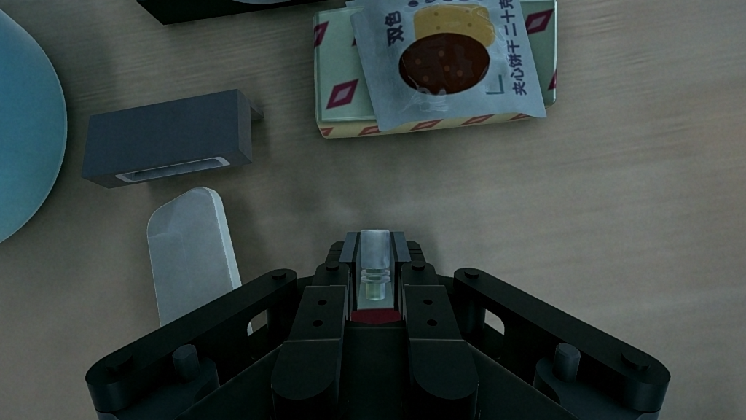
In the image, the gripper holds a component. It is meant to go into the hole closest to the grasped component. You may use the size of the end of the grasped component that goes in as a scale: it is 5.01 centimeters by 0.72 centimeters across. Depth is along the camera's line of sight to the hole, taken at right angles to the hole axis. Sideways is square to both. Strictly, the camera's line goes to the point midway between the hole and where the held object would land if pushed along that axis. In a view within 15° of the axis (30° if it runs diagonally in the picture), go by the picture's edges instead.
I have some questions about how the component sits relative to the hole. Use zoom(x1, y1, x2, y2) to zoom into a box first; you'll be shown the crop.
zoom(40, 140, 250, 350)
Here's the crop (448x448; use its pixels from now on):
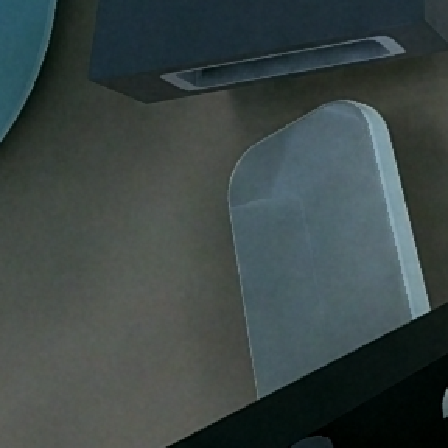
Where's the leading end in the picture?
(298, 125)
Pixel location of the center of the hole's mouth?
(284, 63)
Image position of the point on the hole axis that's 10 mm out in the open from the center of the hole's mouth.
(282, 100)
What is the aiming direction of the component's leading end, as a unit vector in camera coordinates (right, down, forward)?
[-0.35, -0.89, 0.29]
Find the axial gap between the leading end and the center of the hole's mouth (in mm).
9.9
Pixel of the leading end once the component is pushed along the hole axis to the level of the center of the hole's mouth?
(299, 92)
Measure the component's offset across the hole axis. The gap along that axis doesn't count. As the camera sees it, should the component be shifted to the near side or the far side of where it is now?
the near side
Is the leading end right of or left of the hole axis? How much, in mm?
3.7 mm right
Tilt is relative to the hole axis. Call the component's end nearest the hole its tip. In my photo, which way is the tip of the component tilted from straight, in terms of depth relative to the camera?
Away from the camera
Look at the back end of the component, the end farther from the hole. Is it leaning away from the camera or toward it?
Toward it
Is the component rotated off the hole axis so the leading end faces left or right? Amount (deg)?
10° left
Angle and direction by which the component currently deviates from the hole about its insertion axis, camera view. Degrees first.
16° counterclockwise
